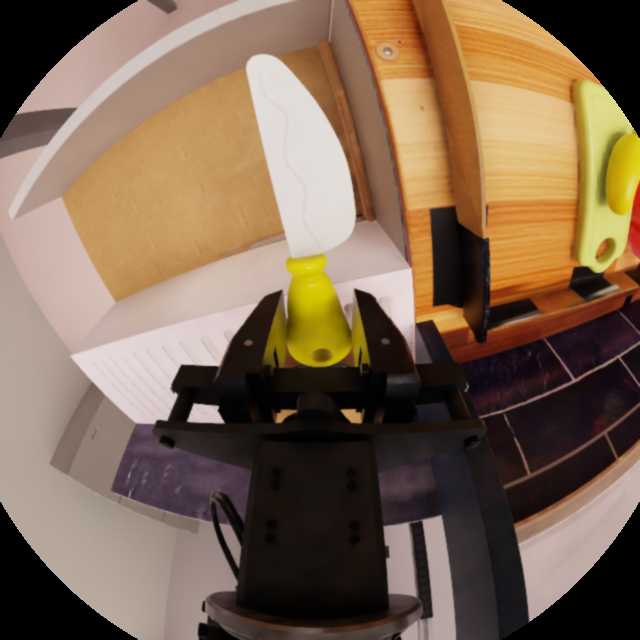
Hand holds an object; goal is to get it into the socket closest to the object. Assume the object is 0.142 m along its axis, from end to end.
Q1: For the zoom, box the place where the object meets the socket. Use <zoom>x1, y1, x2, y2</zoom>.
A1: <zoom>200, 110, 520, 430</zoom>
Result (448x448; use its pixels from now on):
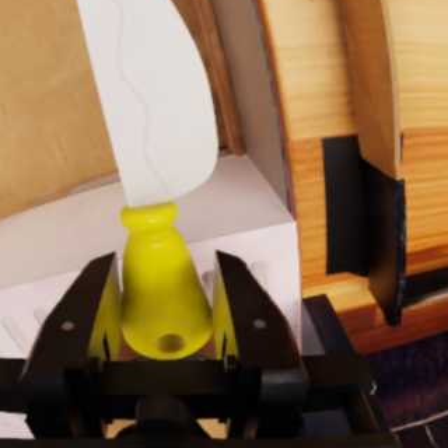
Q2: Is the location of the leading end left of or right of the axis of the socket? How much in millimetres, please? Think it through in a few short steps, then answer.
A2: Leading end at [172, 354], socket at [166, 372]
Gap along the axis ≈ 2.6 mm
Pushed straight in, it lands at [172, 358]
Its miss has a component of 6.7 px right
Scale that way ≈ 2.66 px/mm
Offset = 6.7 / 2.66 = 2.5 mm
Answer: right, 2.5 mm
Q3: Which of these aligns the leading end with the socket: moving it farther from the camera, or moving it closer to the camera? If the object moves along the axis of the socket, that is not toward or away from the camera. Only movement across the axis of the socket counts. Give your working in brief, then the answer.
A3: Leading end at [172, 354], socket at [166, 372]
Gap along the axis ≈ 2.6 mm
Pushed straight in, it lands at [172, 358]
Its miss has a component of 12.7 px farther from the camera
Scale that way ≈ 1.99 px/mm
Offset = 12.7 / 1.99 = 6.4 mm
Answer: closer
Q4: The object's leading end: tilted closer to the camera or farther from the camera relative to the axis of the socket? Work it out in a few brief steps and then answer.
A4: If it were straight, the object would be seen about 43° from end-on
It's seen about 45° from end-on
Its back end leans 45 - 43 = 2° farther from the camera, so its leading end points closer to the camera
Answer: closer
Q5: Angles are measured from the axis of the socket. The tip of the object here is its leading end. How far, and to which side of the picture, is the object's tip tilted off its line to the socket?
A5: 4° to the right
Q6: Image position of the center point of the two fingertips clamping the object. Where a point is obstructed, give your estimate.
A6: [166, 283]
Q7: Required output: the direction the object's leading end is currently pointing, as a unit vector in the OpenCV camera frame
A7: [0.11, 0.81, 0.58]
